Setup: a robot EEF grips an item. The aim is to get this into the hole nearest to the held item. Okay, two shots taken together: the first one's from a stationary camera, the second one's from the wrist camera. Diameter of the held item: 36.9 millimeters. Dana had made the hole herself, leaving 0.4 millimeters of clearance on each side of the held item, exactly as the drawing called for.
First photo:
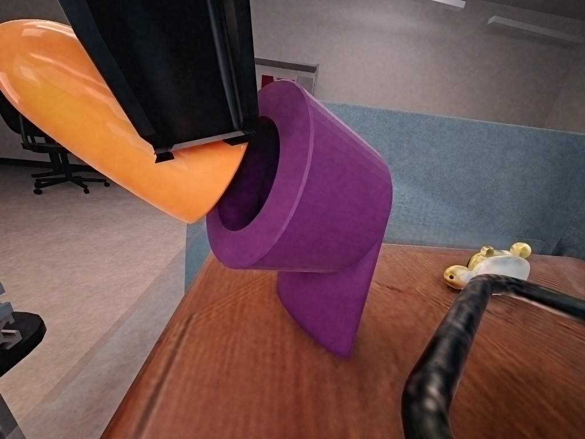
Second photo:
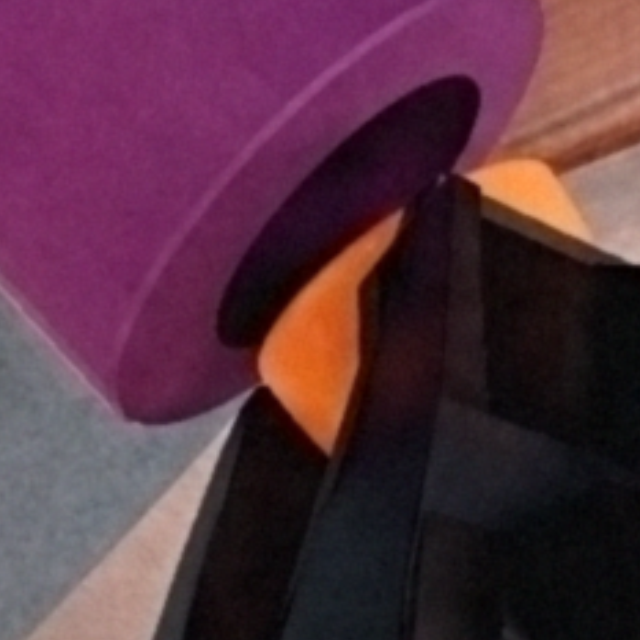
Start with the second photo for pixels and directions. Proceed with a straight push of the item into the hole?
Not yet. Tilt the item's rear end 10 degrees toward the top of the picture and 5 degrees further from the camera, pivoting on its leading end. Shift the item 3 mm nearer to the camera. Then guide it straight in.
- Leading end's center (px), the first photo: (220, 170)
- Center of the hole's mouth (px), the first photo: (242, 173)
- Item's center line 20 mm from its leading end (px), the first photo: (147, 129)
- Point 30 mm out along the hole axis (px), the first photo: (126, 130)
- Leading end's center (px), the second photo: (404, 262)
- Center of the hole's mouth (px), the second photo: (359, 215)
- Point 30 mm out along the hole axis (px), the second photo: (570, 414)
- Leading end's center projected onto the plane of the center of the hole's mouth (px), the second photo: (362, 222)
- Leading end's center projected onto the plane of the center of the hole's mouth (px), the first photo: (239, 177)

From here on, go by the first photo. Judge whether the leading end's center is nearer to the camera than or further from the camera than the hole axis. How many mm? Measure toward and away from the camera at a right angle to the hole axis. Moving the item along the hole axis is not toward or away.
2 mm further

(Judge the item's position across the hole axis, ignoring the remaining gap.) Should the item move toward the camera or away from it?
toward
